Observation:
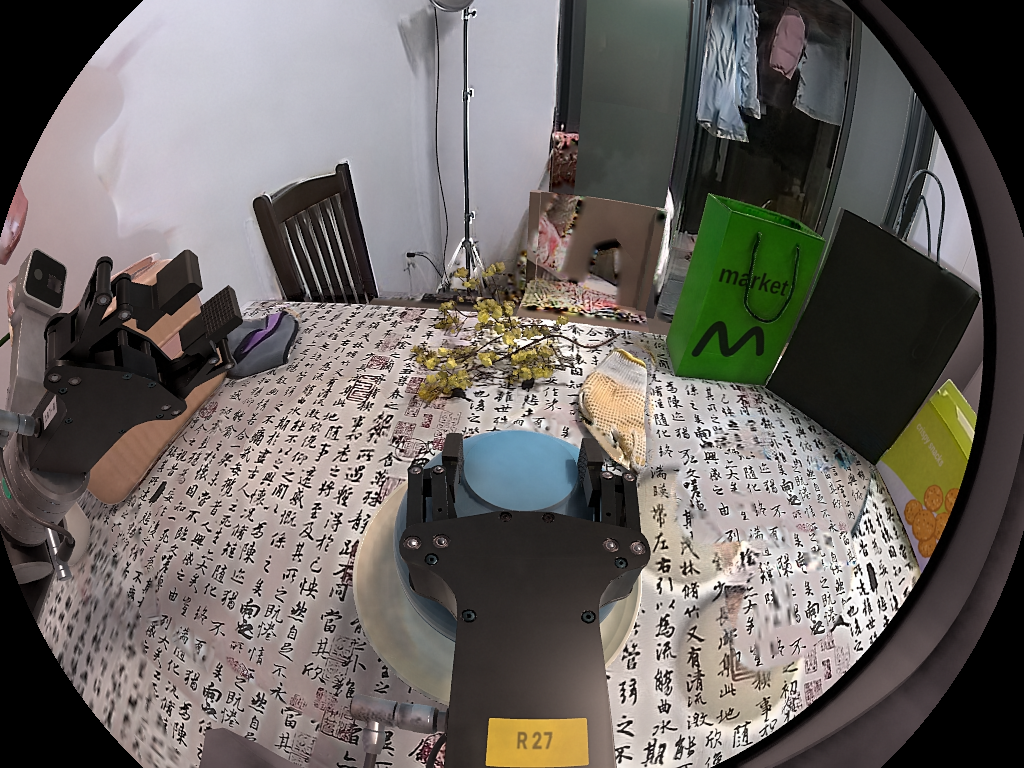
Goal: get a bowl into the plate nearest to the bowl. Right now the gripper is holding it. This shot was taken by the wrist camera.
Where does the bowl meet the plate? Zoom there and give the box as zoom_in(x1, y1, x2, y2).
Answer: zoom_in(220, 278, 710, 768)
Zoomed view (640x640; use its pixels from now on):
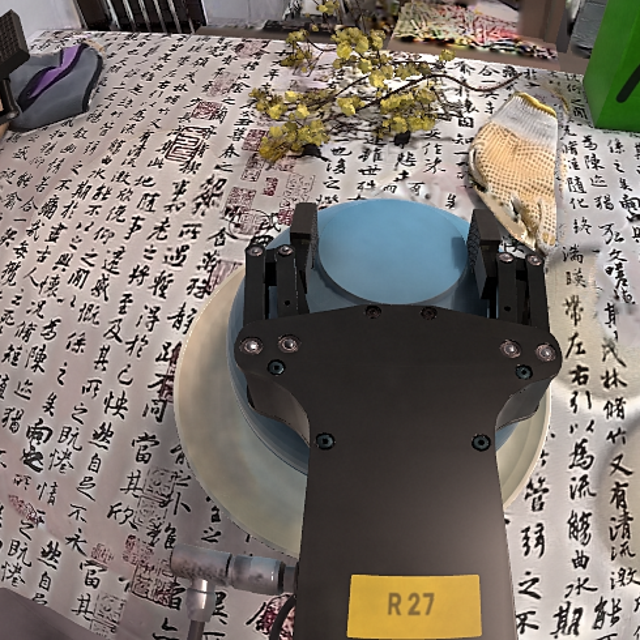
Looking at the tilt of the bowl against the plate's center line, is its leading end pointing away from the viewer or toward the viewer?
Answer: Toward
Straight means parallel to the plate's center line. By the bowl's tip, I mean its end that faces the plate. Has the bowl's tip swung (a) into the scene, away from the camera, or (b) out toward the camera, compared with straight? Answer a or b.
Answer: b
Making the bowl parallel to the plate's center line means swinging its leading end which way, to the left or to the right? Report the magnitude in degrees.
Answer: Right, 1 degree
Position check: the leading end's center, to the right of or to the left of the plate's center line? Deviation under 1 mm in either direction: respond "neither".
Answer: Right
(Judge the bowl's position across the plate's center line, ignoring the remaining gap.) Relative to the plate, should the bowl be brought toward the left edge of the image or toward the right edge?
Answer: It should be brought toward the left edge.
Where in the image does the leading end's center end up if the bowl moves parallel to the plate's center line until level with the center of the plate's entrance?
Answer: [381, 362]
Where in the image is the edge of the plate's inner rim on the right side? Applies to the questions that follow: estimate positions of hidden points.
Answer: [543, 372]
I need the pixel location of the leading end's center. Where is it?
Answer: [382, 350]
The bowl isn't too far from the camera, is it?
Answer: Yes, it is.
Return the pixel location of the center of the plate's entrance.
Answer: [361, 377]
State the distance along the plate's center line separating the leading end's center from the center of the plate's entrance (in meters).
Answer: 0.017 m
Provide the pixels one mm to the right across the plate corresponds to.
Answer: 1.9
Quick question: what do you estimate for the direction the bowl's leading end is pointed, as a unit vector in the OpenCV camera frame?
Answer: [-0.05, 0.85, 0.52]
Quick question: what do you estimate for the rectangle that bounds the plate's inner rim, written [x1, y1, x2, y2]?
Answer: [179, 230, 545, 563]
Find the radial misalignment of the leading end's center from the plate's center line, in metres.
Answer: 0.014 m
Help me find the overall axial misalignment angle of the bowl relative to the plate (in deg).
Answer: 11 degrees
